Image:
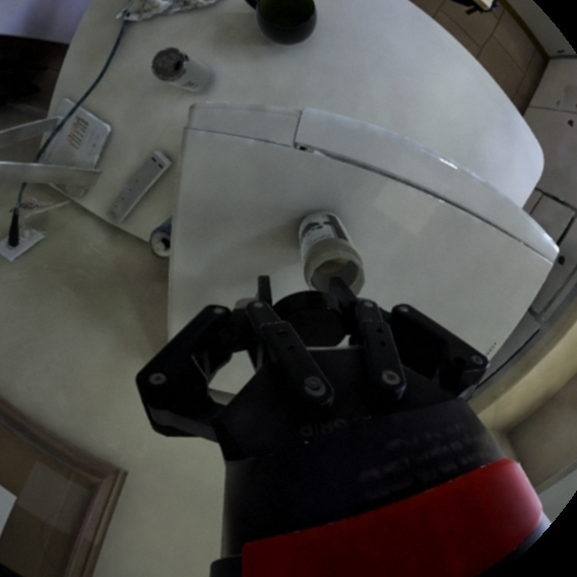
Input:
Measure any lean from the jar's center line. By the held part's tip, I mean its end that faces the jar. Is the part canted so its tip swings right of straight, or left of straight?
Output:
Left

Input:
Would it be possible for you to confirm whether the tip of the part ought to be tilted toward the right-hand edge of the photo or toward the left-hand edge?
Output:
It ought to be tilted toward the right-hand edge.

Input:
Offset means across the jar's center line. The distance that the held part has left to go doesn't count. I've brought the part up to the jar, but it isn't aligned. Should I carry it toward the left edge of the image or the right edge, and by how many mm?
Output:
The right edge, 23 mm

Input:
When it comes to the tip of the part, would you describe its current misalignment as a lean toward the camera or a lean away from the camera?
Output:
Toward

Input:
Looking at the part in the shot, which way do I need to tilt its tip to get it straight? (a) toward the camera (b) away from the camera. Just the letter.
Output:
b

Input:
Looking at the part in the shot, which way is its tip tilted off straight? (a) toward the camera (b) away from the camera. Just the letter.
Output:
a
